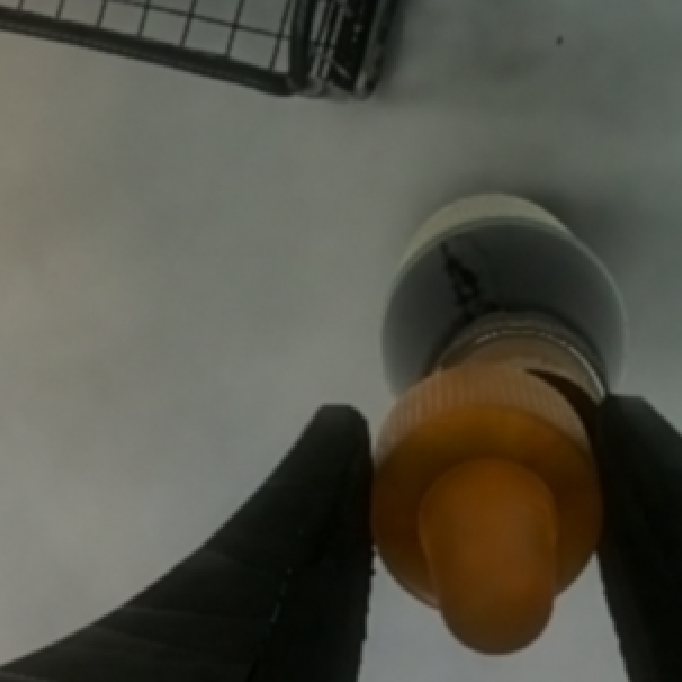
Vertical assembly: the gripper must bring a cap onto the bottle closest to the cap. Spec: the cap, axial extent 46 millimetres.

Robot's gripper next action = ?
Shift the cap 6.8 mm to the right. Then push it straight on.
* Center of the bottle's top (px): [526, 450]
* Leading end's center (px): [481, 467]
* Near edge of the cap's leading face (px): [466, 363]
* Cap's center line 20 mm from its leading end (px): [487, 521]
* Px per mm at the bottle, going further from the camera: 6.2
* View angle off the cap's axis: 20°
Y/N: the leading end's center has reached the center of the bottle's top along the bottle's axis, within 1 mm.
No
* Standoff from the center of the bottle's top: 3.9 mm
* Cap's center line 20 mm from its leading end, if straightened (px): [485, 525]
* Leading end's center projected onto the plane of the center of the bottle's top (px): [480, 457]
